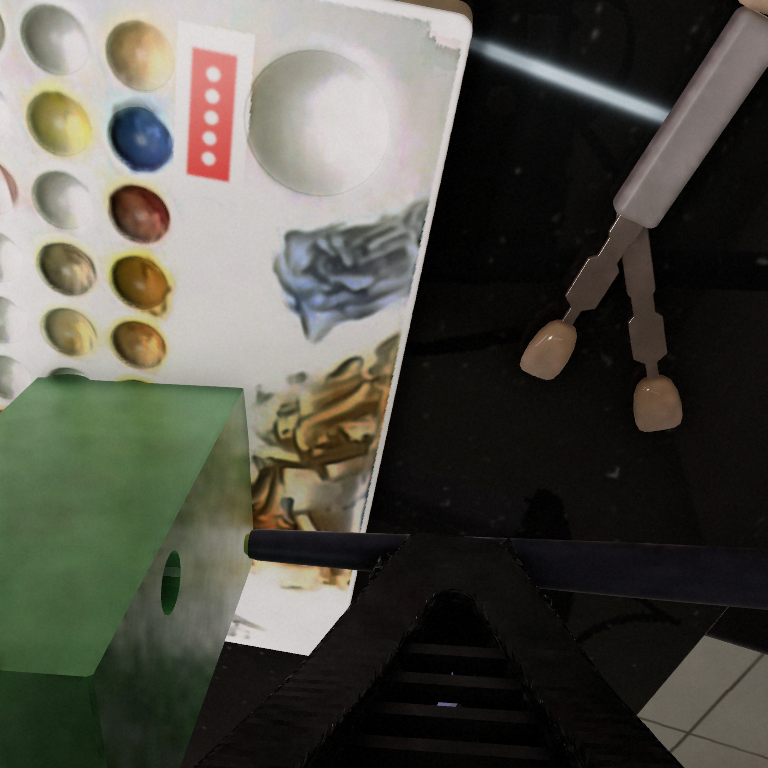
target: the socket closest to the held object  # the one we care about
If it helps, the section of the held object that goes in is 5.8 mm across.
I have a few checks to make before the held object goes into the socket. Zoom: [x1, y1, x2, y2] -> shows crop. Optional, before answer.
[40, 340, 370, 670]
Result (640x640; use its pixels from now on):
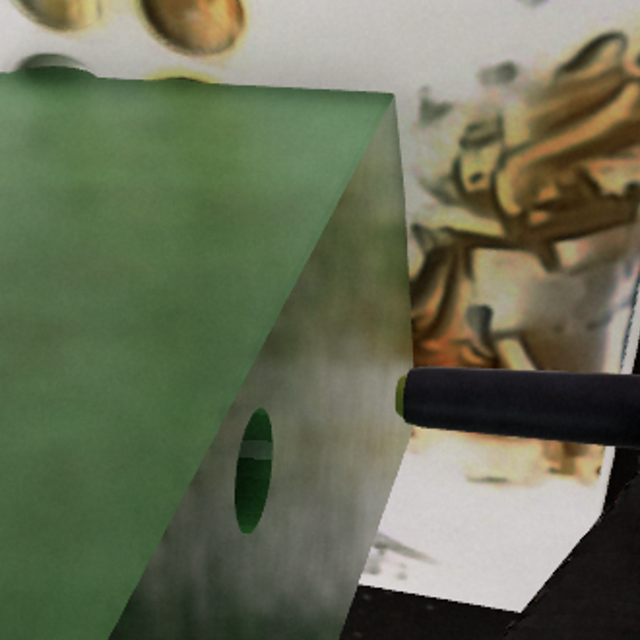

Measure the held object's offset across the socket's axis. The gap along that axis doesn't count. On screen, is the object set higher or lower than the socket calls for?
higher

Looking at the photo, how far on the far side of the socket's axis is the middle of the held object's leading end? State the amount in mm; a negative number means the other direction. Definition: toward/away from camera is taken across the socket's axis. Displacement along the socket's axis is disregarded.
7

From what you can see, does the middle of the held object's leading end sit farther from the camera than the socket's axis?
Yes
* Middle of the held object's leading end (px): (399, 395)
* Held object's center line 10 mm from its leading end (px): (520, 403)
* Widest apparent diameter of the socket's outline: 127 px
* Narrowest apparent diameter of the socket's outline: 35 px
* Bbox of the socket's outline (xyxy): [234, 408, 272, 534]
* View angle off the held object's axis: 78°
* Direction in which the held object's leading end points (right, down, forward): [-1.00, -0.05, 0.07]
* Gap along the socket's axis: 9 mm
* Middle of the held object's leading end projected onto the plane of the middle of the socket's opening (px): (289, 388)
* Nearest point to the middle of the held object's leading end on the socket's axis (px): (371, 478)
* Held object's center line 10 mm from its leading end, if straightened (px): (521, 403)
